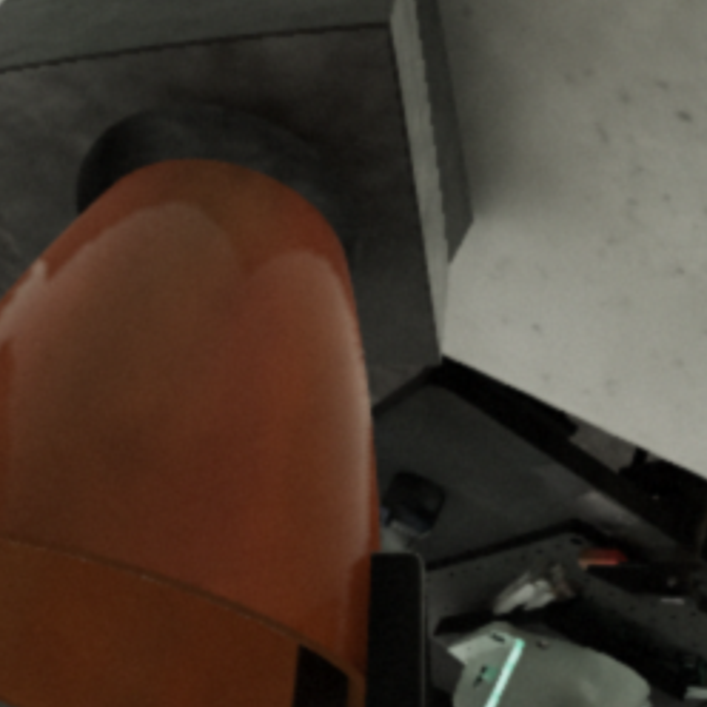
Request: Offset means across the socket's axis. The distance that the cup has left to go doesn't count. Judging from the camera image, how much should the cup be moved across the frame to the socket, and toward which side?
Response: 3 mm toward the left
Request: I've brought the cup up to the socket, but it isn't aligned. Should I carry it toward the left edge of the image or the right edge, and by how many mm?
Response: The left edge, 3 mm
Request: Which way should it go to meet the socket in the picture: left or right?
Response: Left
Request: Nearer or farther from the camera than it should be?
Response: nearer
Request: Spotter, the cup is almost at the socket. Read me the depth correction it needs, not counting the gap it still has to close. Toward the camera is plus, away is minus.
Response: -6 mm
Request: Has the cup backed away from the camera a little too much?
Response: No
